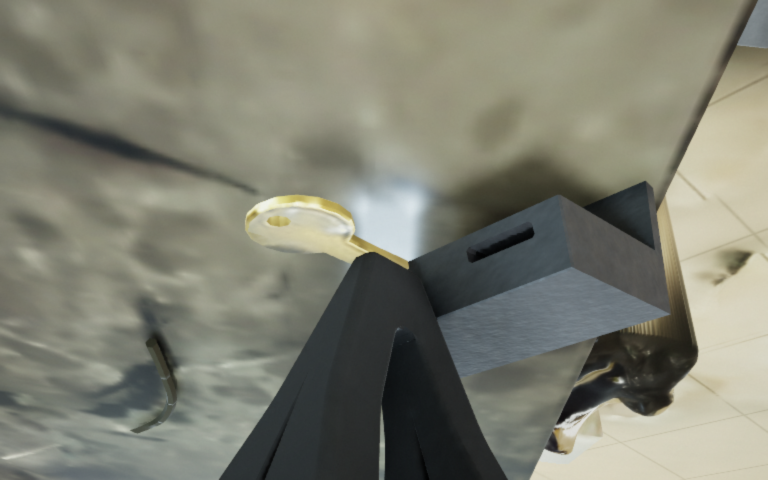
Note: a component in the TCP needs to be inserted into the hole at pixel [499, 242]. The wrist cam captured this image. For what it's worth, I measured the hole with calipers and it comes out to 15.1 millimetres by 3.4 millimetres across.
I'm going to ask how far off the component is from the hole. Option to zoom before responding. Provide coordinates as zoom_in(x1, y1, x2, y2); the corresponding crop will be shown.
zoom_in(160, 60, 570, 470)
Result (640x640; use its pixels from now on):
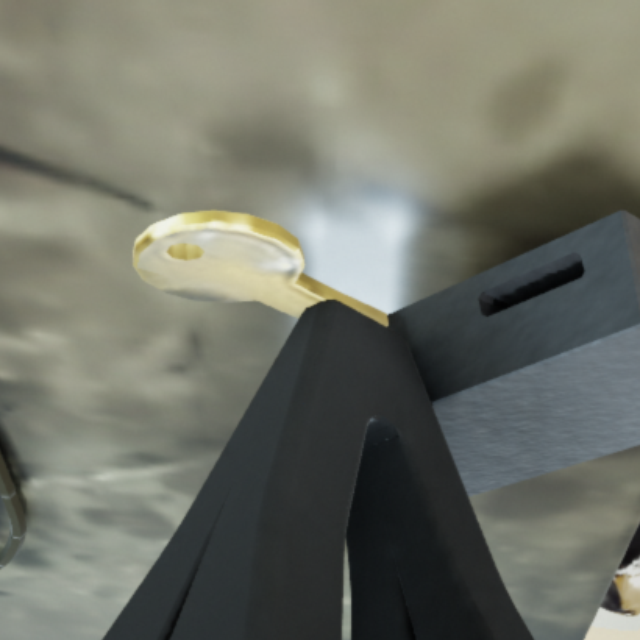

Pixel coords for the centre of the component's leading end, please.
(371,328)

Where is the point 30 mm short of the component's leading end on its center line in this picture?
(185,245)

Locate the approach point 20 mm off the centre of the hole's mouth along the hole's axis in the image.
(418,234)

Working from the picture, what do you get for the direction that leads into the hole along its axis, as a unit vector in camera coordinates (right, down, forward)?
[0.69, 0.28, 0.67]

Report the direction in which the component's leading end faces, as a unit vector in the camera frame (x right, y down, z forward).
[0.69, 0.33, 0.65]

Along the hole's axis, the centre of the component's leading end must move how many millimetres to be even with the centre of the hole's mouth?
5.1 mm

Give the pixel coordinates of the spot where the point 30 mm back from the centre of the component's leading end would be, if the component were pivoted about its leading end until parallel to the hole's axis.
(183,259)

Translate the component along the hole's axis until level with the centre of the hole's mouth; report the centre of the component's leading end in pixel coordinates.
(398,338)

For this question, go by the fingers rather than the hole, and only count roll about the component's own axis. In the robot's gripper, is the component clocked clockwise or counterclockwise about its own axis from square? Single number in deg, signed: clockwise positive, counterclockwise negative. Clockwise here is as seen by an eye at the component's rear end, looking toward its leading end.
0

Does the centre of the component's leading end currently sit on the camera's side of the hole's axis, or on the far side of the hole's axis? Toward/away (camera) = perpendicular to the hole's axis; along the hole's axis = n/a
far side

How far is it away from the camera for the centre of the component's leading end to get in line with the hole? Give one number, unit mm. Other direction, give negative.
-16.9

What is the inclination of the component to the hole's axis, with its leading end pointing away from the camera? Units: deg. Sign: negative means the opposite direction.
-1

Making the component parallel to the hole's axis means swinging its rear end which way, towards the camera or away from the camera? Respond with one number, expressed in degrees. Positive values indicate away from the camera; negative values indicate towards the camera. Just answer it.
-1

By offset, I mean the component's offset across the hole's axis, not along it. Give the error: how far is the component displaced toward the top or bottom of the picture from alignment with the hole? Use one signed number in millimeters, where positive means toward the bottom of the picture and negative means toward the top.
+12.1 mm

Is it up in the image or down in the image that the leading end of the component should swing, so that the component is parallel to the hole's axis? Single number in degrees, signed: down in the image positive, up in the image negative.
-3
